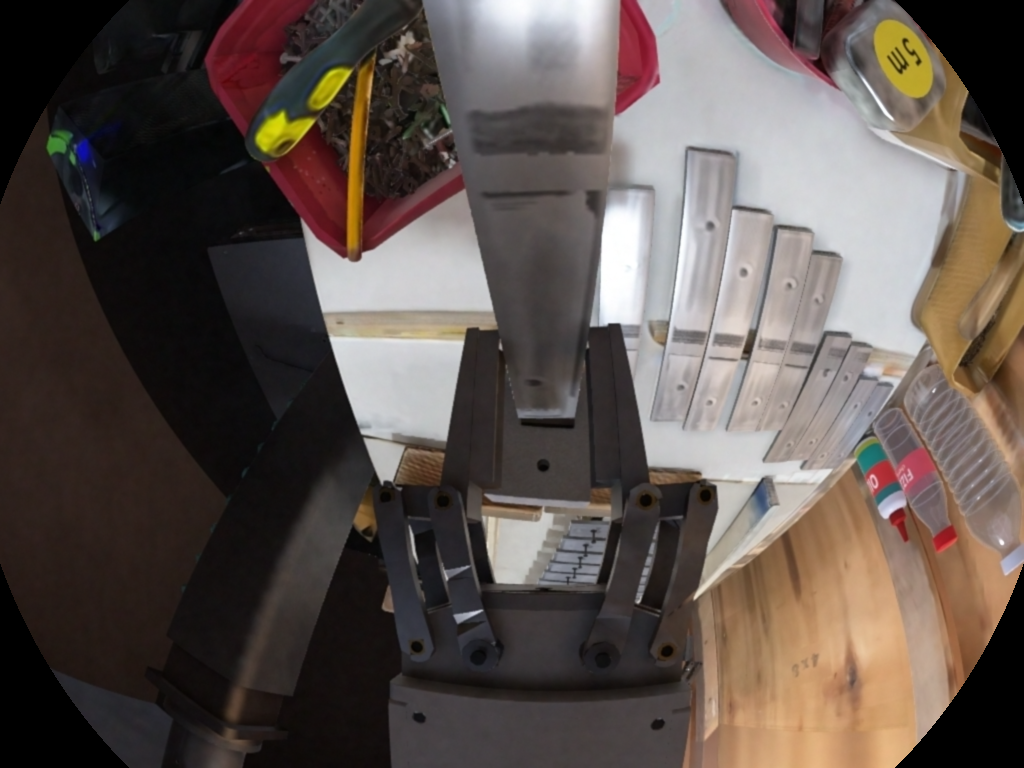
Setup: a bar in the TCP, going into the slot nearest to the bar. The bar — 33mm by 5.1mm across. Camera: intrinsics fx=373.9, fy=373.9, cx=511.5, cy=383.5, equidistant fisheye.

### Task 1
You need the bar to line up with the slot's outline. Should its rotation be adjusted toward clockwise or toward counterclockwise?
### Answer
It should be adjusted toward clockwise.
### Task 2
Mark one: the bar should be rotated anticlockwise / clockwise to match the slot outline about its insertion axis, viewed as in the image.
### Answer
clockwise
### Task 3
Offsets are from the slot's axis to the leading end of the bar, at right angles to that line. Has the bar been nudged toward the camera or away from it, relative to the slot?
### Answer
Toward it
